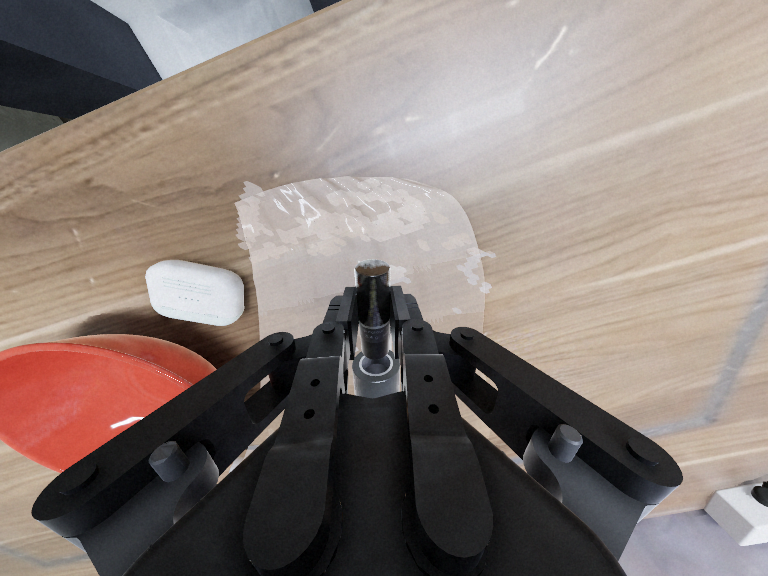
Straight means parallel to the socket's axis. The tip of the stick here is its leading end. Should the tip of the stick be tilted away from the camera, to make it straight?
No
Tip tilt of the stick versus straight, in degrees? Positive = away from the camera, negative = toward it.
+9°
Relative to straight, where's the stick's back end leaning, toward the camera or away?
It's leaning toward the camera.
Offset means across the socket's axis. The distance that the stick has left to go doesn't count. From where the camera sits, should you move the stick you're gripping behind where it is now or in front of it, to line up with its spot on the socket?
Behind
